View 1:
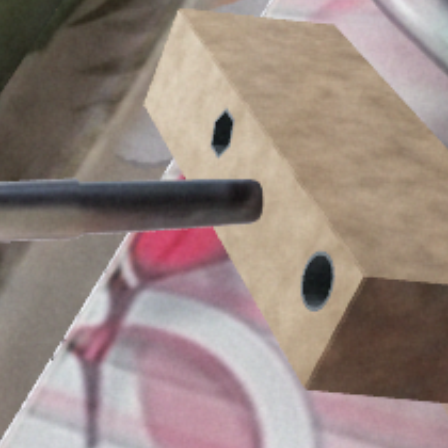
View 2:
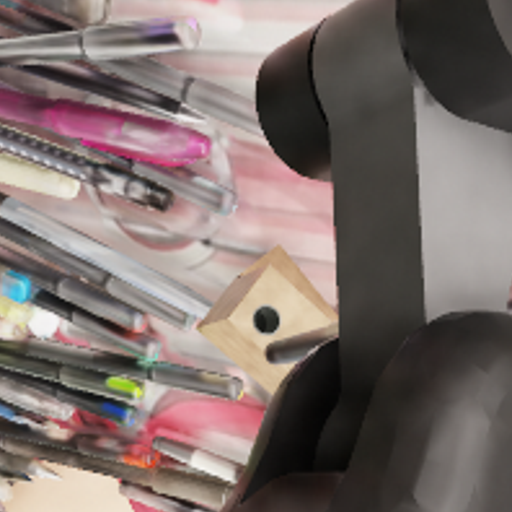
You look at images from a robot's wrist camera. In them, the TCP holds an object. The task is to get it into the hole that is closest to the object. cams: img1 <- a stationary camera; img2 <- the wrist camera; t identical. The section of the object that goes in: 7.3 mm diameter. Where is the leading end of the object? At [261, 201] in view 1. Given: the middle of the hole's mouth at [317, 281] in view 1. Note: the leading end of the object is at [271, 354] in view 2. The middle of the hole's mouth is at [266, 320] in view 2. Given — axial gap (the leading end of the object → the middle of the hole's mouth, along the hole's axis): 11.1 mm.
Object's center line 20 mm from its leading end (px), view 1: [117, 206]
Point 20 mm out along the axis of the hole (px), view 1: [186, 268]
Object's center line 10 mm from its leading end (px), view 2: [295, 348]
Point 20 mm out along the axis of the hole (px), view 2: [293, 312]
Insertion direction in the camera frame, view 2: [-0.40, 0.02, 0.92]
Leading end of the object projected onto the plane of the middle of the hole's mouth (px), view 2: [256, 356]
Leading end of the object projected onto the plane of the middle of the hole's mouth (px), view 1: [335, 208]
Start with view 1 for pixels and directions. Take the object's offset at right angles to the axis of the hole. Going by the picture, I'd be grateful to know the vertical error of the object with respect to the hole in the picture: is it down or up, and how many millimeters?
Up, 11 mm
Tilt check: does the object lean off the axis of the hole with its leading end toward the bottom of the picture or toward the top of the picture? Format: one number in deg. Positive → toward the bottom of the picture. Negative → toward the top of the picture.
-8.2
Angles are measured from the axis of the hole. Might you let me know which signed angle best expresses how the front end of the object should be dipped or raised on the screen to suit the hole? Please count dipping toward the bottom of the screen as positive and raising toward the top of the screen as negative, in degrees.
+8.2°
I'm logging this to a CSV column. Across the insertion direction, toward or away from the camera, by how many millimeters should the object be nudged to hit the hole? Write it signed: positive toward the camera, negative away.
-2
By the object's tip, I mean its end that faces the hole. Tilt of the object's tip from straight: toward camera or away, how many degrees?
Toward, 19.0°
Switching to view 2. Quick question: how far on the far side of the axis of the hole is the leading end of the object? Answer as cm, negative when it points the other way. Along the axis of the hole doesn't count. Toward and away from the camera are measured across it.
-0.5
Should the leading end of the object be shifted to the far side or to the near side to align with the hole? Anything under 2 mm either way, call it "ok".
Far side
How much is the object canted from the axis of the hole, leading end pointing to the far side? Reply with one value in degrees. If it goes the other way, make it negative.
-20.6
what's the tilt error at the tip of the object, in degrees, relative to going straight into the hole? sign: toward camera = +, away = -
+20.6°
